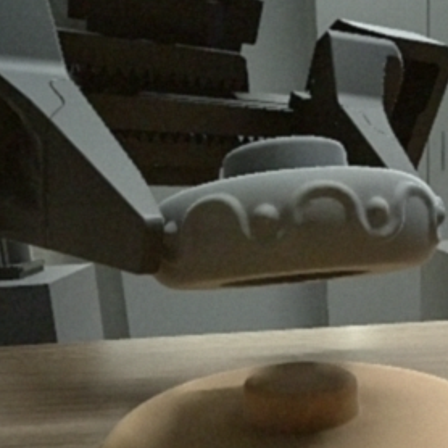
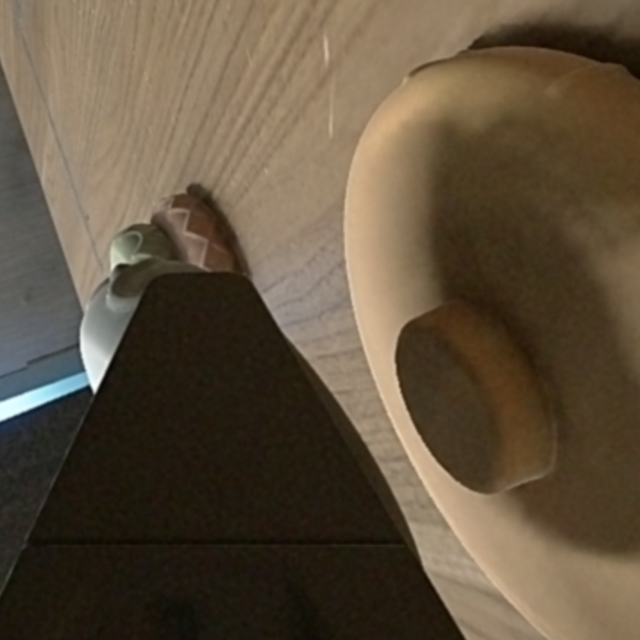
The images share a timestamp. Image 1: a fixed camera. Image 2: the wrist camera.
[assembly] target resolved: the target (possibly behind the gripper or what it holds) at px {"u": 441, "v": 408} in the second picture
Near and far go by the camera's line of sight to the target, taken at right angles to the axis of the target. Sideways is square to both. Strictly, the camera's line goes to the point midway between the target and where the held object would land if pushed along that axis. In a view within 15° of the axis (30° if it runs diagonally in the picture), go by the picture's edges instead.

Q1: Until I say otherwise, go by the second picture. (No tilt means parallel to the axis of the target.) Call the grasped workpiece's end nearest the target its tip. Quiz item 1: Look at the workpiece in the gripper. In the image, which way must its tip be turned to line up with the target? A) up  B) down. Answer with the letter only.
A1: B
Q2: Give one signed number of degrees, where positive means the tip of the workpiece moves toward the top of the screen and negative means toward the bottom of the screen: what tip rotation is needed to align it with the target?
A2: -12
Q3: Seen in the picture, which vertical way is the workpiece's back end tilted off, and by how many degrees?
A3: Down, 12°
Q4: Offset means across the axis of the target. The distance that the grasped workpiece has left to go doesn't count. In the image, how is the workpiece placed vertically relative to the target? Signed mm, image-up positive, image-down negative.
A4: +4.0 mm
